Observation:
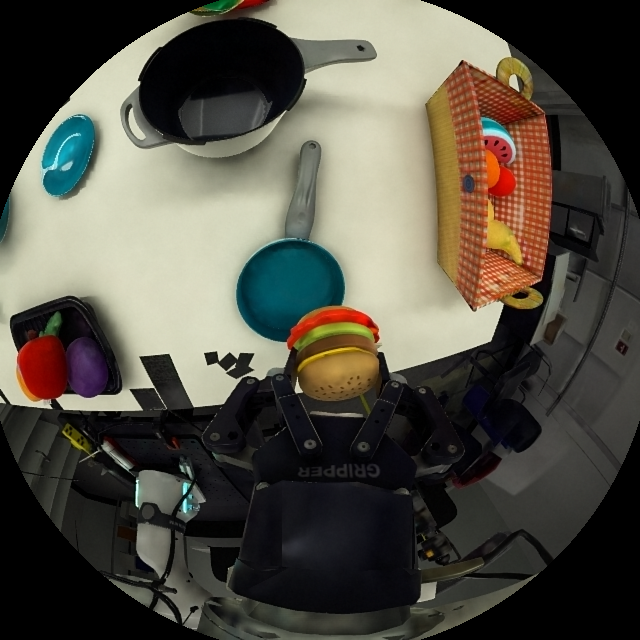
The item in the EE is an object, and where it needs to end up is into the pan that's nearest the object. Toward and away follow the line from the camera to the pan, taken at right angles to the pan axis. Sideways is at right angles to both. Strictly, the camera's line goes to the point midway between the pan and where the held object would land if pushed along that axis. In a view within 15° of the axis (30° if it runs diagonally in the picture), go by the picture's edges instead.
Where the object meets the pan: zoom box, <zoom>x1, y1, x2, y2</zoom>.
<zoom>190, 210, 420, 440</zoom>
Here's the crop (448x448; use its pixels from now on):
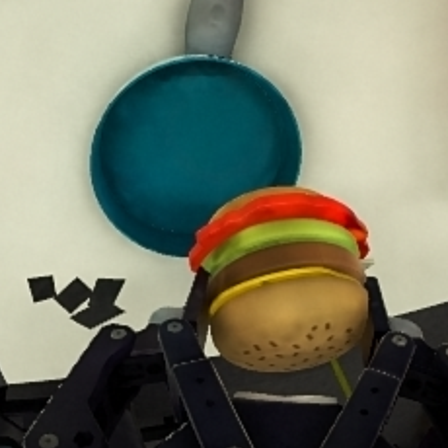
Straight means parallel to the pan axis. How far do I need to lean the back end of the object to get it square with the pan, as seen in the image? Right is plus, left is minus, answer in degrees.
14°
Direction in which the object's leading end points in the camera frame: [-0.14, -0.80, 0.59]
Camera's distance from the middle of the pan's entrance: 23.7 cm
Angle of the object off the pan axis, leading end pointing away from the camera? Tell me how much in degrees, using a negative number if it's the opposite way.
-21
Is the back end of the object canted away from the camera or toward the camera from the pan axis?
Away
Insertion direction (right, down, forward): [-0.25, -0.47, 0.84]
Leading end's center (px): [271, 225]
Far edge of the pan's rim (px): [239, 243]
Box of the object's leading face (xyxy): [207, 183, 333, 258]
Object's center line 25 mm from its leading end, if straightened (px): [288, 255]
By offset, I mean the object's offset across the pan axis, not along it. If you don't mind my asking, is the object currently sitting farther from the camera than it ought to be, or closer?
farther
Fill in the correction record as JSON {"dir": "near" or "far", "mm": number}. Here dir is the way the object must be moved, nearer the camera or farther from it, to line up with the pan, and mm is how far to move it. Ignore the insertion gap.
{"dir": "near", "mm": 21.5}
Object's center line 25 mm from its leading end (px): [280, 272]
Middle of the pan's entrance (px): [199, 166]
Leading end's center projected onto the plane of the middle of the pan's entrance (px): [246, 182]
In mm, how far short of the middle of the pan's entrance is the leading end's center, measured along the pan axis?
Hard to tell at this size: roughly 27 to 52 mm. A closer look would settle it.
